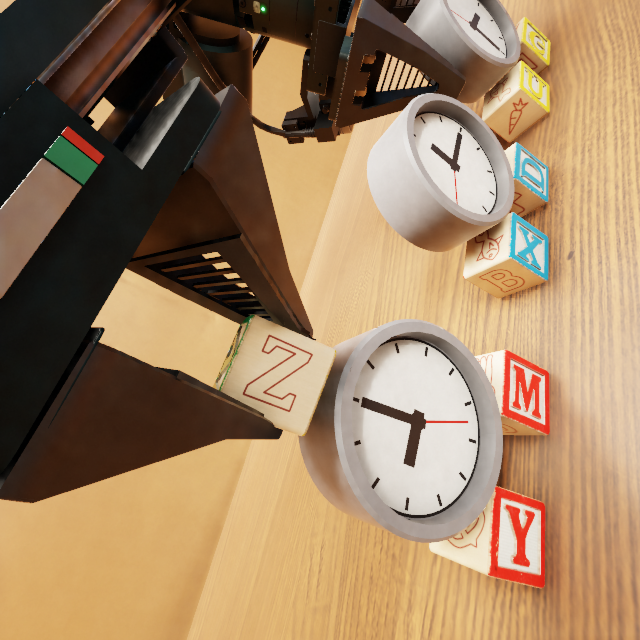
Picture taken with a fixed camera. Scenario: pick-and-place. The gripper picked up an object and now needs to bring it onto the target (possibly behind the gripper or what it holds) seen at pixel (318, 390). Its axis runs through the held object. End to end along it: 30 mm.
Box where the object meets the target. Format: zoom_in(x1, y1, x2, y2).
zoom_in(190, 310, 370, 490)
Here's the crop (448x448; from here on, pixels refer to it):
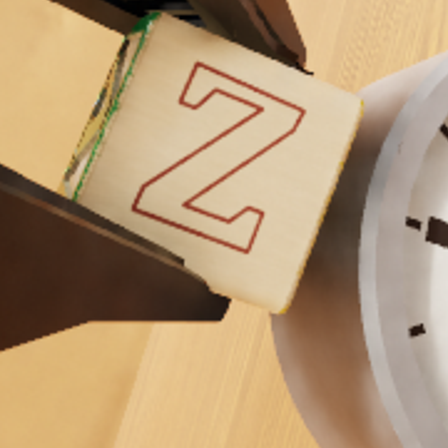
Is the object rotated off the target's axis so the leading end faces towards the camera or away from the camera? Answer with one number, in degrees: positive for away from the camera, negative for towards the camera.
-3
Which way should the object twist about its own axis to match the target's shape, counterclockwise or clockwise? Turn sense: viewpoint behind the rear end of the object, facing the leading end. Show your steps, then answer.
Across its leading end, its midline runs from x=258, y=292 to x=334, y=96
Matched to the target, that would run from x=266, y=295 to x=324, y=99
So it's rolled about 15° clockwise
Answer: counterclockwise
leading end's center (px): x=297, y=192
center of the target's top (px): x=318, y=199
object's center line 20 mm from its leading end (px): x=167, y=142
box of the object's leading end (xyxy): [235, 94, 370, 320]
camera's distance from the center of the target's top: 13.1 cm
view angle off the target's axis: 67°
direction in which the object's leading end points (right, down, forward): [0.88, 0.40, 0.27]
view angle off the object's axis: 72°
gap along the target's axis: 3.7 mm
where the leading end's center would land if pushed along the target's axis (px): x=319, y=201
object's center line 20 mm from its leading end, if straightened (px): x=168, y=143
